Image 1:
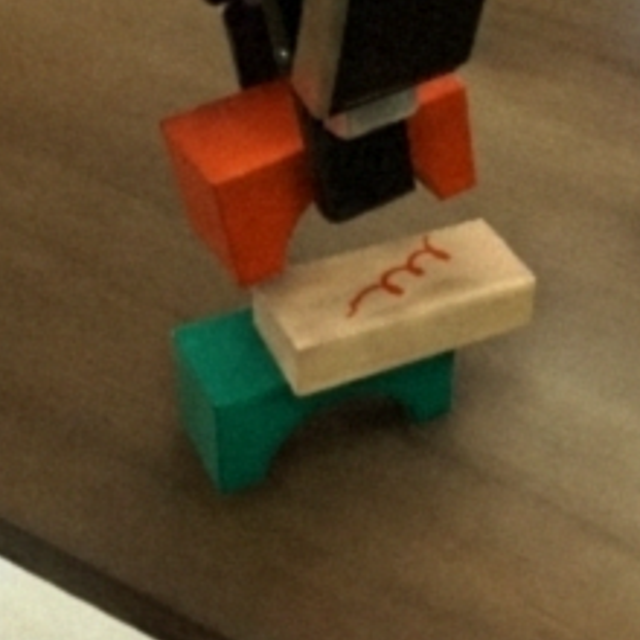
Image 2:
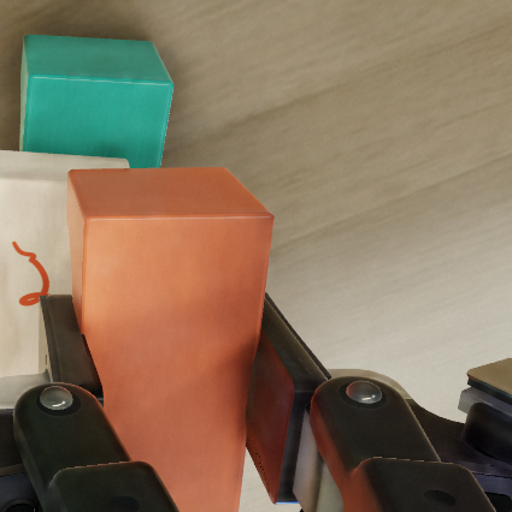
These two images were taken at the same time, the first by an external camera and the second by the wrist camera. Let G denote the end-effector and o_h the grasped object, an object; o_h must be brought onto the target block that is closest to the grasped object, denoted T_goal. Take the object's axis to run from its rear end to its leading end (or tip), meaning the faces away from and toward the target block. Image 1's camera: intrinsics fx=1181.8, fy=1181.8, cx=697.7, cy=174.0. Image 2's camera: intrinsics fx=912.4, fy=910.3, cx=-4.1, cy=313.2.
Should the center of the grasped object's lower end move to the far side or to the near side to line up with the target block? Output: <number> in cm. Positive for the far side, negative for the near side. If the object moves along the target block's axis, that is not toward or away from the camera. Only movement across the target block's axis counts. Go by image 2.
+0.4
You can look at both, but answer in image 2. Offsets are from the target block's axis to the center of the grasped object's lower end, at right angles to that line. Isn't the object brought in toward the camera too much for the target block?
Yes
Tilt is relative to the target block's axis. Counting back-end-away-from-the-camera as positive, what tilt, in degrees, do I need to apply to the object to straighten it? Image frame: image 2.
9.2 degrees
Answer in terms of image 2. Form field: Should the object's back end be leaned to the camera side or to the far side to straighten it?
The back end should be leaned 9.2° to the far side.
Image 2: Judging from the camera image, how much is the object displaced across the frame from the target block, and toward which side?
18 mm toward the right
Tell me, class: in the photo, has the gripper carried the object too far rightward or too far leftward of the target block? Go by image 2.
It has carried it too far rightward.
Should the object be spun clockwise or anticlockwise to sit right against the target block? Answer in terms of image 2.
clockwise
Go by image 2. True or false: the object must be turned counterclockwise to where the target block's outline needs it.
False
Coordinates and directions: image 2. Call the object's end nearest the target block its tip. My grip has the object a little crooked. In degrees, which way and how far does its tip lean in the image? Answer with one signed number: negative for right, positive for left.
3.0°
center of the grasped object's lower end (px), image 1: [337, 205]
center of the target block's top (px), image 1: [398, 276]
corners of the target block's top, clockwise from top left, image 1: [249, 274], [483, 216], [538, 278], [295, 349]
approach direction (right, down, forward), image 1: [-0.16, 0.84, 0.52]
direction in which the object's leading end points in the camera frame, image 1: [-0.02, 0.80, 0.60]
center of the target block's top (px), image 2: [49, 311]
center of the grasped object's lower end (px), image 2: [138, 315]
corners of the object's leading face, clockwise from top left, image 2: [67, 168], [227, 166], [200, 444], [60, 447]
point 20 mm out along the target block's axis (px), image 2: [54, 367]
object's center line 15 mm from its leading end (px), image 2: [152, 348]
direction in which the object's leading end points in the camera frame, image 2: [-0.02, -0.40, 0.92]
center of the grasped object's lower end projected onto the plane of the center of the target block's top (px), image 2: [130, 282]
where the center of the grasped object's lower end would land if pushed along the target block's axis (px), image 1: [336, 248]
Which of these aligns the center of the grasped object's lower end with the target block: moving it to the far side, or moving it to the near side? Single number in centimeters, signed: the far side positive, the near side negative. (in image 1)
-1.1
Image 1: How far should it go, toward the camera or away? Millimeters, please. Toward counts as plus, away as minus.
+11 mm
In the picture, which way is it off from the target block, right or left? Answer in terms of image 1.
left
